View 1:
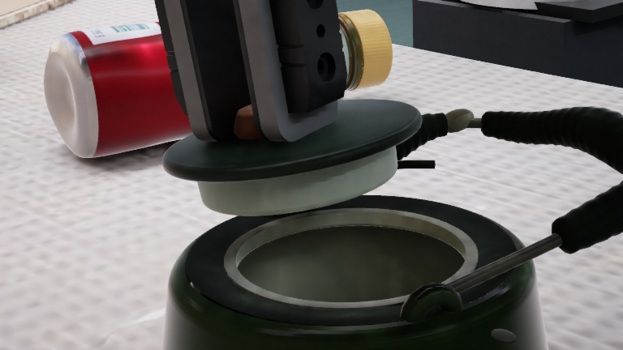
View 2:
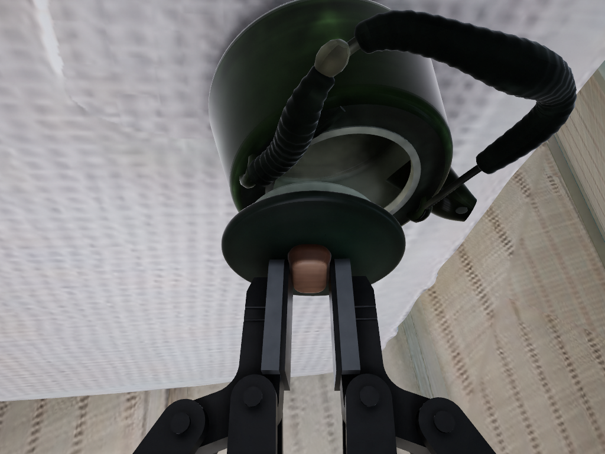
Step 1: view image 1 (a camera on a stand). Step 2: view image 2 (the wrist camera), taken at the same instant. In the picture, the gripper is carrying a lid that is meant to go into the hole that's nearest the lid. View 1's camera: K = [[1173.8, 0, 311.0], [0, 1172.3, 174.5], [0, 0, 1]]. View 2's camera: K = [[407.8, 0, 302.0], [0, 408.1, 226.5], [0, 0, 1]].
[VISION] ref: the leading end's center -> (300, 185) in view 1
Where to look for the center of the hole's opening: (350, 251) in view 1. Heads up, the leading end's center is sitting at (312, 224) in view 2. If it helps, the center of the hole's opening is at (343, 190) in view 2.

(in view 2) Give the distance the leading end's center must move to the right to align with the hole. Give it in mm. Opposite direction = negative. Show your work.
Leading end at (312, 224), hole at (343, 190)
Gap along the axis ≈ 14.1 mm
Pushed straight in, it lands at (306, 195)
Its miss has a component of 36.8 px to the left
Scale that way ≈ 2.65 px/mm
Offset = 36.8 / 2.65 = 13.9 mm
So: 13.9
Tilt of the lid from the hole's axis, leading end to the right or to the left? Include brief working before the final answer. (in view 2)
Leading end at (312, 224)
20 mm back along its center line: (313, 273)
If it were straight, that would be at (322, 272)
The difference has a component of 9.1 px to the left
At about 3.04 px/mm, that's 9.1 / 3.04 = 3.0 mm
Its back end leans asin(3.0 / 20) = 9° that way, so its leading end points to the right
So: right
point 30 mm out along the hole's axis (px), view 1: (346, 129)
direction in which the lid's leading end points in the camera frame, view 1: [0.17, 0.95, 0.25]
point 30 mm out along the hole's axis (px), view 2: (361, 255)
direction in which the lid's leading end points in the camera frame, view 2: [0.01, -0.81, 0.59]
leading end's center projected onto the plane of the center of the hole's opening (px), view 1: (303, 240)
